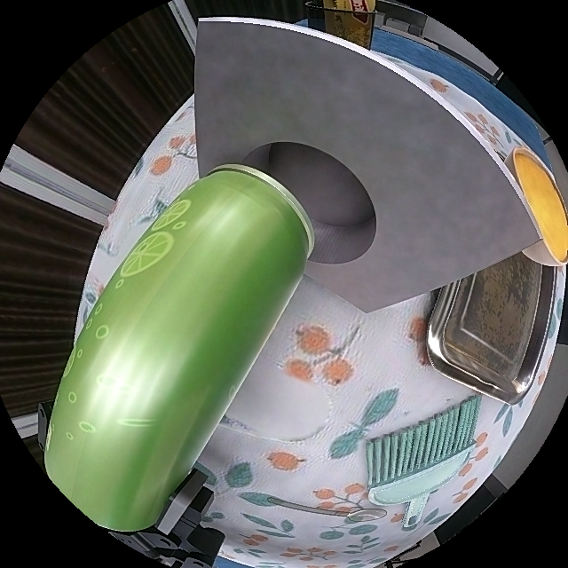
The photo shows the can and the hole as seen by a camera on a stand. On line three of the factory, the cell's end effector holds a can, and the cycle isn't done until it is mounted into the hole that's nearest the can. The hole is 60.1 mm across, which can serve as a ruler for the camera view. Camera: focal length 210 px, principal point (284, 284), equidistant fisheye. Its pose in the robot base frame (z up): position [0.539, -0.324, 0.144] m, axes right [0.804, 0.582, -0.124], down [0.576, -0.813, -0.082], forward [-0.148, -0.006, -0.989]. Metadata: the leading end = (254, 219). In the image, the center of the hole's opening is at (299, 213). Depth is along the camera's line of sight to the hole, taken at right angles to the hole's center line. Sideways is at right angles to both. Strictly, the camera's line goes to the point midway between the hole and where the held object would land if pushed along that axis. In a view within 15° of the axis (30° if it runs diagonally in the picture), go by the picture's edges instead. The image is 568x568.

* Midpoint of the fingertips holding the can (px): (126, 432)
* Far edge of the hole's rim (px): (272, 241)
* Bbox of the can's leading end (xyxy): [204, 163, 314, 262]
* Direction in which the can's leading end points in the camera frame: [0.48, -0.80, 0.36]
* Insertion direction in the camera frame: [0.47, -0.80, 0.38]
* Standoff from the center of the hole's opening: 6.1 mm
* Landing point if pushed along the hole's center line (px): (261, 210)
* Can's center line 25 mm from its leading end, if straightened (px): (219, 264)
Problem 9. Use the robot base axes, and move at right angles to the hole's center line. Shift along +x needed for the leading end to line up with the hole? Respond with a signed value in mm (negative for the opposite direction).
16.6
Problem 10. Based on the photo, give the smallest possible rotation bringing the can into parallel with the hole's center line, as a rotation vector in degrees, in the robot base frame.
[-1, 0, 1]
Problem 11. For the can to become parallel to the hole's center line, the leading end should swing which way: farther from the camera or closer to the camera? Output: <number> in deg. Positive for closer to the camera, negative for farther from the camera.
-1
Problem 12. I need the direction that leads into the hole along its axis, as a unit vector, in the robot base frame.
[-0.14, 0.92, -0.37]
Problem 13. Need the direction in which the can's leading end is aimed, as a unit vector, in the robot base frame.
[-0.13, 0.93, -0.35]
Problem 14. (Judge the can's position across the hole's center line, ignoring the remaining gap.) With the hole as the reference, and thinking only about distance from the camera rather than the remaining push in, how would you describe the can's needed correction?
Closer to the camera
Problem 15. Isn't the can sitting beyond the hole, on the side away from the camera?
Yes
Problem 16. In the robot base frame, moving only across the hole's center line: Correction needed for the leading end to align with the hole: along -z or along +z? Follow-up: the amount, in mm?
7.0 mm +z
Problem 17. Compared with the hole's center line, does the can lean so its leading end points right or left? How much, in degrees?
0°
